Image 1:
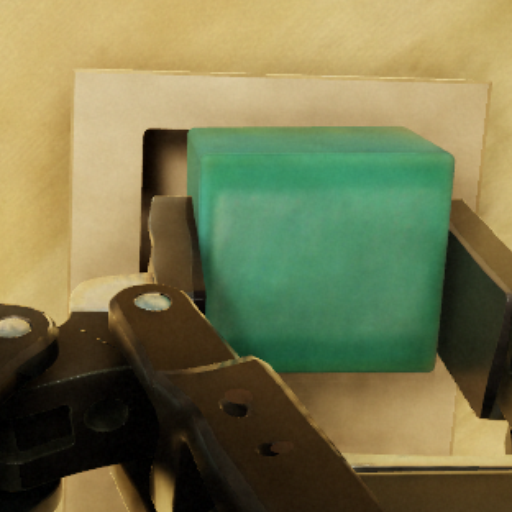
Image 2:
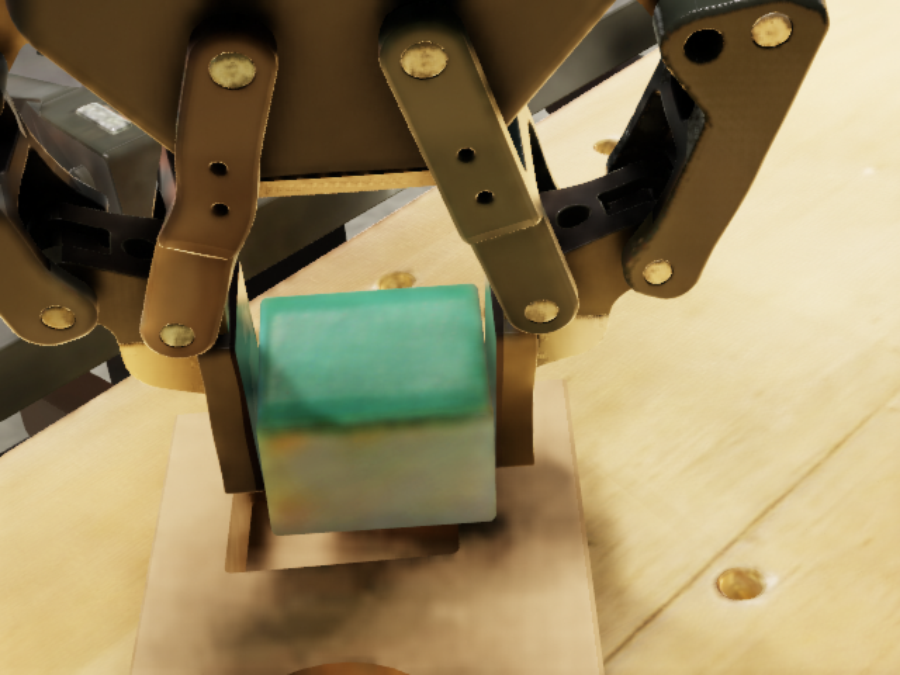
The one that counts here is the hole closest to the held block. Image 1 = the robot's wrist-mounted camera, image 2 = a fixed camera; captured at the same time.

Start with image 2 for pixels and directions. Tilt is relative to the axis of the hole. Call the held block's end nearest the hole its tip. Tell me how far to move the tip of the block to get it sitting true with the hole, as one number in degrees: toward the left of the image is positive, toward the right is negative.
-3°

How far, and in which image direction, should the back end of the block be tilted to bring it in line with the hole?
3° to the left

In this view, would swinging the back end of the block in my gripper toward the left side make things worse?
No

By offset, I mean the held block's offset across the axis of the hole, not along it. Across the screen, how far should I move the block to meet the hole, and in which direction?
7.7 mm to the left

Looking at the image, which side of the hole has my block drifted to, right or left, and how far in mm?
Right, 7.7 mm

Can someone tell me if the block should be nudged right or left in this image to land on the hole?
It should be nudged left.

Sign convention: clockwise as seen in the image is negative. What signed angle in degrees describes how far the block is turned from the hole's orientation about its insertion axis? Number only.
2

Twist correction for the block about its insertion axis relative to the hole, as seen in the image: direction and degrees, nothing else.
clockwise 2°

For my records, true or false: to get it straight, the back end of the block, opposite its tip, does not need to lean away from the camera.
False

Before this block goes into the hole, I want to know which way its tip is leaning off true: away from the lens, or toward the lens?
Away from the lens

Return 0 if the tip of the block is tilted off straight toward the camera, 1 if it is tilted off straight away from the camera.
1

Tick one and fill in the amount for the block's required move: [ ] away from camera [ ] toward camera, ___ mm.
Toward camera, 2.0 mm
